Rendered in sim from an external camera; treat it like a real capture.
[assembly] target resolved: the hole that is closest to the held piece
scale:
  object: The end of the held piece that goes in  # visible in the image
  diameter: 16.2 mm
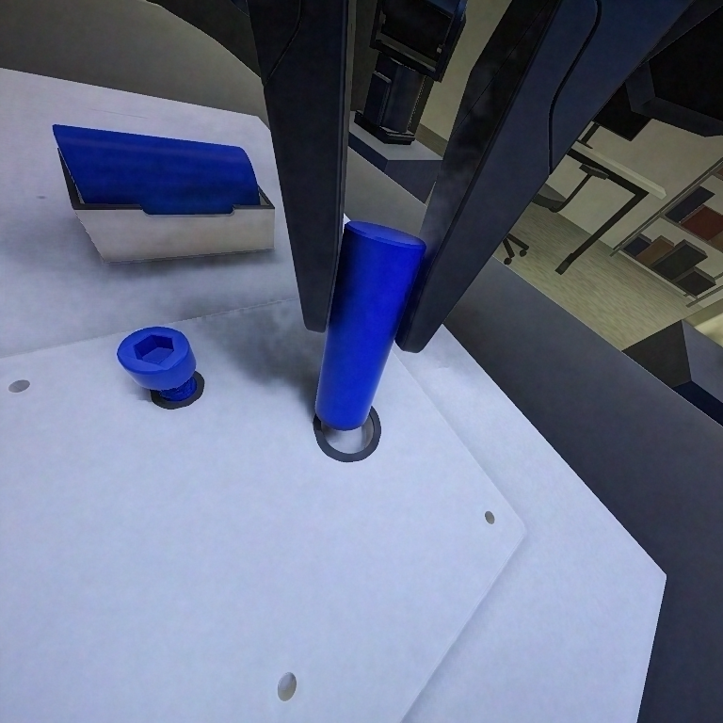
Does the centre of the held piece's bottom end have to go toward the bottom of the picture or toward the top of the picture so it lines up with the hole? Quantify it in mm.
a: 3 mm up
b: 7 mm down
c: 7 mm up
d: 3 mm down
d
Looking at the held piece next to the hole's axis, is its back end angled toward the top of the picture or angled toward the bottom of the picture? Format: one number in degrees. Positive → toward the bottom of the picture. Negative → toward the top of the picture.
-18
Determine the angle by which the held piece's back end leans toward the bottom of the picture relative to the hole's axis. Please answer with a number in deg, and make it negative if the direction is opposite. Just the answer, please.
-18
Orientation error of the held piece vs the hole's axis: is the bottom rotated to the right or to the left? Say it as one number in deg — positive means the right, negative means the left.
4
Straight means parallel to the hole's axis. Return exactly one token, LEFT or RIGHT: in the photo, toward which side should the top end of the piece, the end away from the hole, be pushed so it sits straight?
RIGHT
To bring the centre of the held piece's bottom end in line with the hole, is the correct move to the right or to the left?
right
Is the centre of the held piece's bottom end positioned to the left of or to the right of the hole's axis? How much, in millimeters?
left, 3 mm
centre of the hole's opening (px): (348, 425)
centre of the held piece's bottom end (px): (341, 410)
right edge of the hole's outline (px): (374, 428)
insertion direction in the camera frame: [-0.30, 0.55, 0.78]
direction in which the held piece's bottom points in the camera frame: [-0.22, 0.79, 0.58]
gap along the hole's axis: 4 mm
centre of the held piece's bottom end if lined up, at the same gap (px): (351, 420)
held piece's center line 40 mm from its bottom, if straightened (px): (393, 321)
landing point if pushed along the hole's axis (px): (338, 414)
